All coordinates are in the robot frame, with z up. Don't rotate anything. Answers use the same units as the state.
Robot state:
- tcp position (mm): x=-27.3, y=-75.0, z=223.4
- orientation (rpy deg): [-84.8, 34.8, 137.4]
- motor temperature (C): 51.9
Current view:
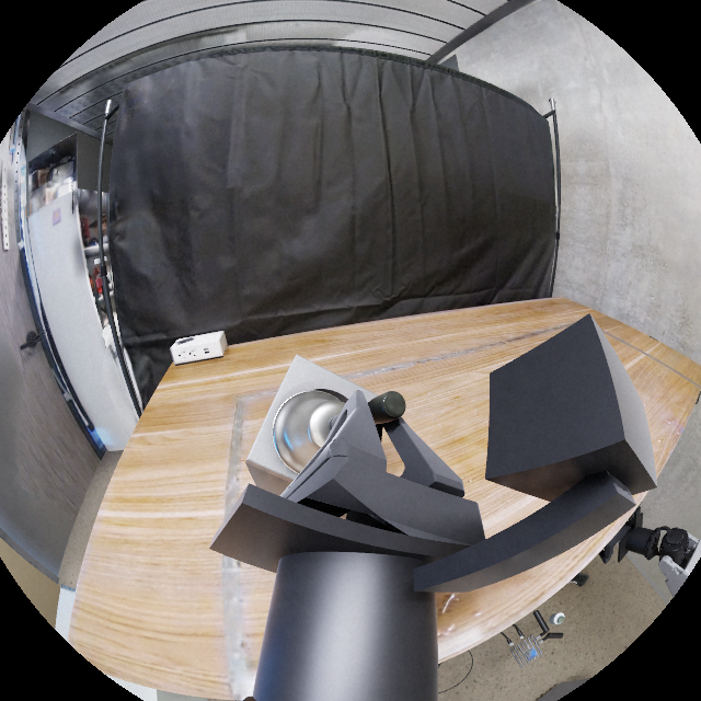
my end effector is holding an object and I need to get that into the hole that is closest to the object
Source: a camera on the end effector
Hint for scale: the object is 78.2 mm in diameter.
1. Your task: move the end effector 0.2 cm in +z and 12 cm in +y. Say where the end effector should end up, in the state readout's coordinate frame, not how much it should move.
x=-27.3, y=45.0, z=225.4
